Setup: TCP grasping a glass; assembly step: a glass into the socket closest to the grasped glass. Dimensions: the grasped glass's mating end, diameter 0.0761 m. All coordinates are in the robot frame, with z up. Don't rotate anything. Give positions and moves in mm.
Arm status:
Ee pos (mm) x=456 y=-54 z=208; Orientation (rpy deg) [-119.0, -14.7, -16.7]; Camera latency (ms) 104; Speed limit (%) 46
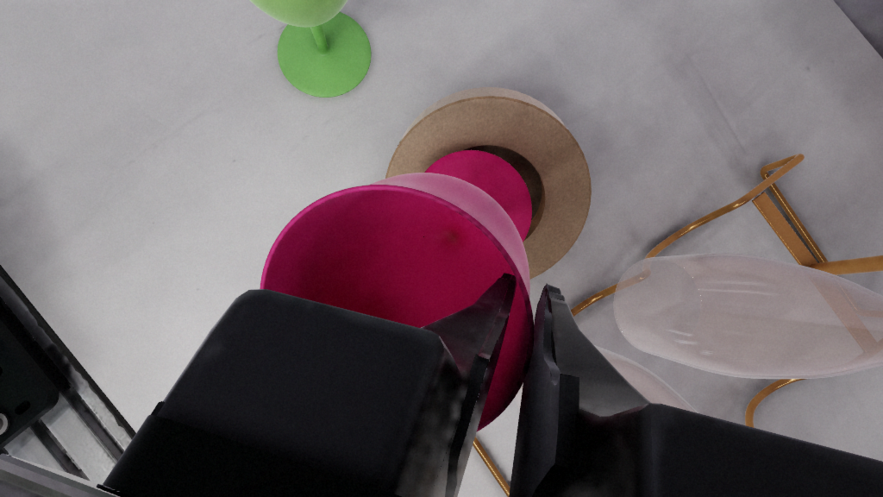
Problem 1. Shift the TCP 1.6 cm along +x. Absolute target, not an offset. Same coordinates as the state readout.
x=472 y=-54 z=208
